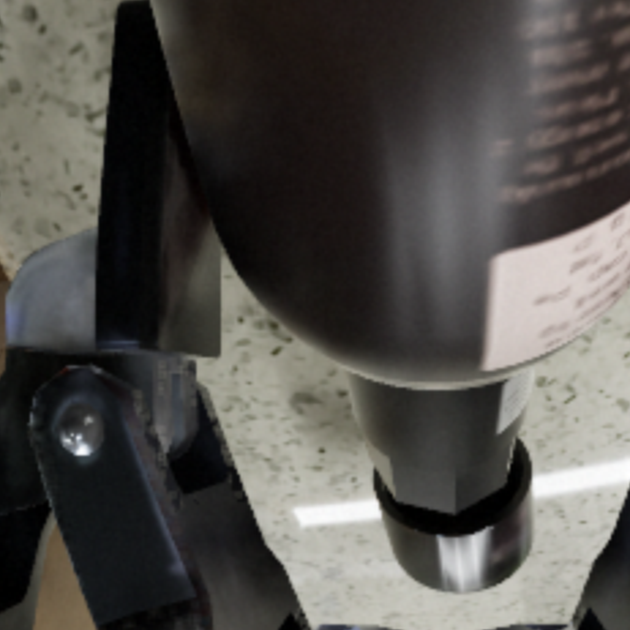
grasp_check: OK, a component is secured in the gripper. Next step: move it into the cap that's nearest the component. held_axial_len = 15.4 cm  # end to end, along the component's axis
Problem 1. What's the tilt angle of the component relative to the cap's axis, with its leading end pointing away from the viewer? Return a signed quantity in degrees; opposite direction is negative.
17
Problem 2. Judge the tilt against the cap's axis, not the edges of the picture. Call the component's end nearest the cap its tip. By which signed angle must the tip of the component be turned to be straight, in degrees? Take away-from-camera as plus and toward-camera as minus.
-17°
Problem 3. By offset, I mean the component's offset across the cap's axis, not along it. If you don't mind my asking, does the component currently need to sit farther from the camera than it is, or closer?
farther
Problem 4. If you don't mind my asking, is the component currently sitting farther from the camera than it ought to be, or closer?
closer
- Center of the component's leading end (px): (442, 445)
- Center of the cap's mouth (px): (451, 470)
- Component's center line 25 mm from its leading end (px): (441, 382)
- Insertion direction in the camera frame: [0.10, 0.86, 0.50]
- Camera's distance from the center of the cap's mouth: 17.4 cm
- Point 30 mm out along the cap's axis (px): (438, 368)
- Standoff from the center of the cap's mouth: 16.0 mm
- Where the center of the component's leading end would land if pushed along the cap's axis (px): (449, 495)
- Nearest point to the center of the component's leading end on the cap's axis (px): (444, 419)
